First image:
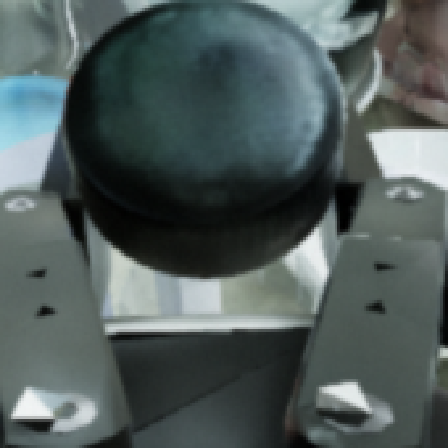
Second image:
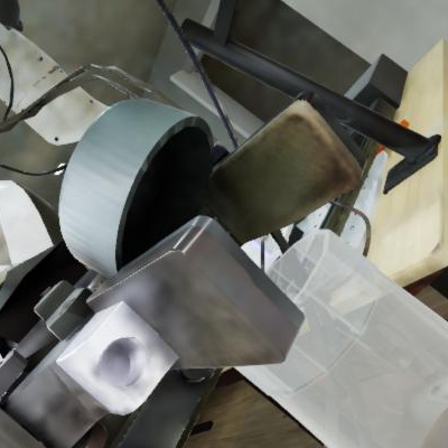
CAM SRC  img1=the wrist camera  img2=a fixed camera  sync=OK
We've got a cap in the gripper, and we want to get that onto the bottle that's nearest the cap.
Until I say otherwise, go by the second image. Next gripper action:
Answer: Tilt the cap's tail end 14 degrees up in the image and 17 degrees toward the camera, pivoting on its leading end. Then push it straight on.
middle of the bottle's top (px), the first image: (220,293)
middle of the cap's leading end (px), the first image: (205,159)
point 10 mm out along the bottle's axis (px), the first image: (217,249)
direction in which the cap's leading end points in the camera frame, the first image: [0.13, 0.52, 0.85]
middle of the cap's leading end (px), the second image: (172,208)
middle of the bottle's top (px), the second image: (270,291)
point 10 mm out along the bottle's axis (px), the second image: (234,262)
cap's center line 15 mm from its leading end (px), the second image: (119,185)
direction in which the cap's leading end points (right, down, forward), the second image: [0.85, 0.39, -0.36]
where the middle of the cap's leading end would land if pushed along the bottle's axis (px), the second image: (272,288)
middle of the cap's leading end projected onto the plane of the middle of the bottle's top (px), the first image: (216,293)
